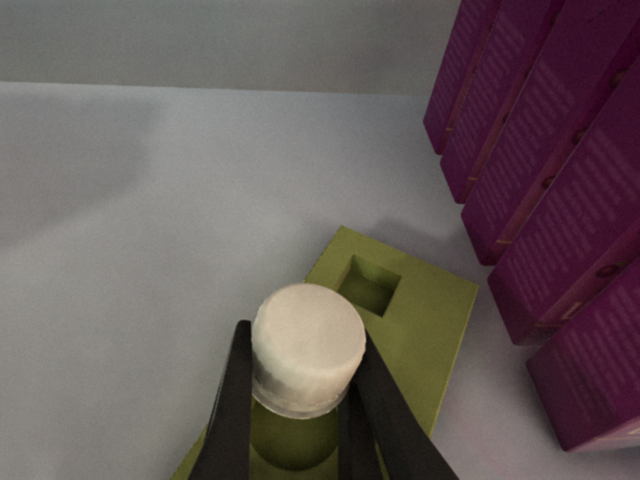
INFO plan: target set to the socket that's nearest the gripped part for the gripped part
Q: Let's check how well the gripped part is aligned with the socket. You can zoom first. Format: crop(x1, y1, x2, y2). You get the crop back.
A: crop(180, 220, 440, 480)
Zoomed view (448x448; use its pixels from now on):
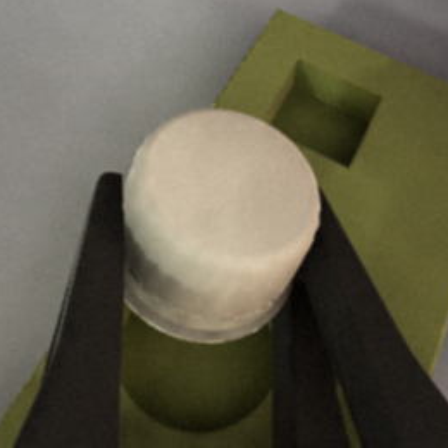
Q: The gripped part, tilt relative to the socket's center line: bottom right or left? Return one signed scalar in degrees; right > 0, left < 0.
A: -10
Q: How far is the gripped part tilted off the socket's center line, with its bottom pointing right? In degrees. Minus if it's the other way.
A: -10
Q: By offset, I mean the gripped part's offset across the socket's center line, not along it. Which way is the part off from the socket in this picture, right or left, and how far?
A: Left, 1.8 mm
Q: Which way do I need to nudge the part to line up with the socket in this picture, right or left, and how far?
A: Right, 1.8 mm
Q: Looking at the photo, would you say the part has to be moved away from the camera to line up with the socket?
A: No
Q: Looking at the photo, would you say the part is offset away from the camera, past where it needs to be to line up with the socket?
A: Yes
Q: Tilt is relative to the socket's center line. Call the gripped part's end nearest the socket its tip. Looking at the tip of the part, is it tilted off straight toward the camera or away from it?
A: Toward
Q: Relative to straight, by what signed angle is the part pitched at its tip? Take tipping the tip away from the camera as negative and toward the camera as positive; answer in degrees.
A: +9°
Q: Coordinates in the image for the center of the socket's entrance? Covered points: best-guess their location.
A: [199, 337]
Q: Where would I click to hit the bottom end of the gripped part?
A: [200, 249]
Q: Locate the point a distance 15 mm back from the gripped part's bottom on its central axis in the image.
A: [223, 198]
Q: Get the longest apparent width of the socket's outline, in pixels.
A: 177
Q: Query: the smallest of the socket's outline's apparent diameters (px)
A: 170
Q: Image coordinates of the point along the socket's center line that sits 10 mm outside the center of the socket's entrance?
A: [201, 320]
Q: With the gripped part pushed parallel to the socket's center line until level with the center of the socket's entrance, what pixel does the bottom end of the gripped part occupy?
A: [193, 312]
